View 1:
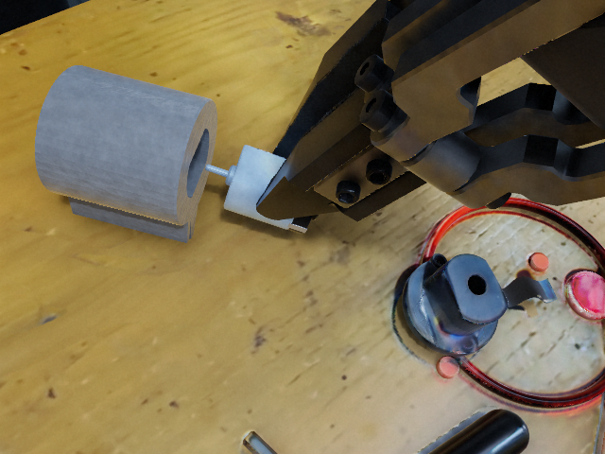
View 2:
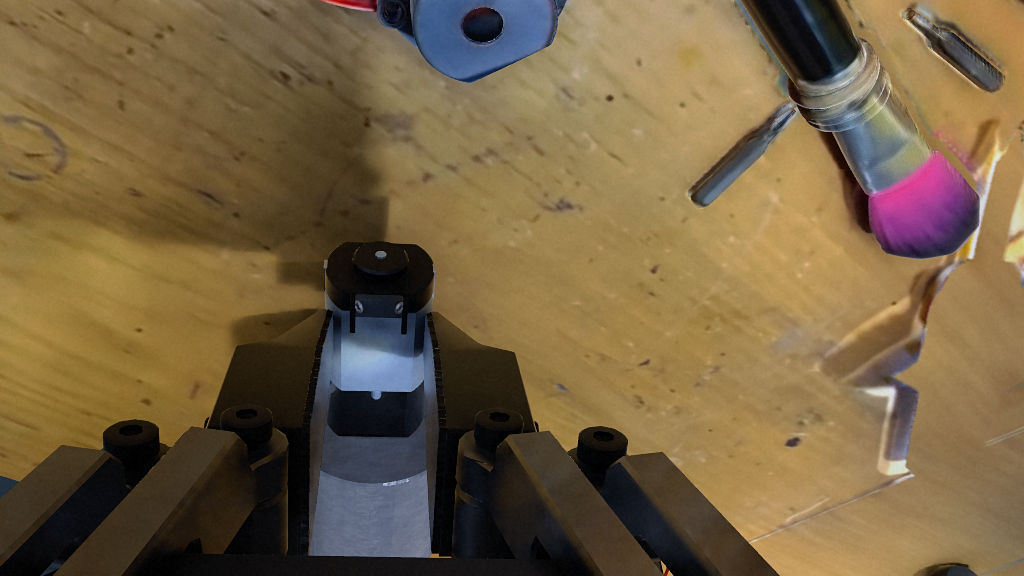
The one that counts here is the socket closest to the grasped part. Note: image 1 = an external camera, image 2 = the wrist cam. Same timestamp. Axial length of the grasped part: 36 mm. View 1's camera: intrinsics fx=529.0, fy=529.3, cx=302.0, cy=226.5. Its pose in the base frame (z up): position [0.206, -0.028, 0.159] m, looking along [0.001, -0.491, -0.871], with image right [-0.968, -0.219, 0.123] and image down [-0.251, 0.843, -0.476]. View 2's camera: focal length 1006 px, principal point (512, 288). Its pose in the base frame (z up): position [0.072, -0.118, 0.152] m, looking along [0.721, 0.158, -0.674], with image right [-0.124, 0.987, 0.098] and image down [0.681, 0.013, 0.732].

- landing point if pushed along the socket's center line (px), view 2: (375, 403)
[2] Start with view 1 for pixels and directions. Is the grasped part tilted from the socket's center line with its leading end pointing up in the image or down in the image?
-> up
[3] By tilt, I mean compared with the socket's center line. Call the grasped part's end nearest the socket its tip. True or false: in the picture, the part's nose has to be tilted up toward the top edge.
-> False
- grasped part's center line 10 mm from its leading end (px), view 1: (238, 177)
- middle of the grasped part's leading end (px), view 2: (376, 396)
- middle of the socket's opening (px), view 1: (198, 163)
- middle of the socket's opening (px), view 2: (374, 404)
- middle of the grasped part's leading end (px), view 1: (206, 166)
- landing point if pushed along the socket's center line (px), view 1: (198, 164)
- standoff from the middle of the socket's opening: 2 mm
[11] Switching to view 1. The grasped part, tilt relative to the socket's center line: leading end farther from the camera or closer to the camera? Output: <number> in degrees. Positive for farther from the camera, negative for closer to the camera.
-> -7
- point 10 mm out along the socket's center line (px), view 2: (375, 374)
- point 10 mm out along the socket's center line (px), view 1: (231, 172)
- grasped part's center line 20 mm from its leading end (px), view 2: (378, 322)
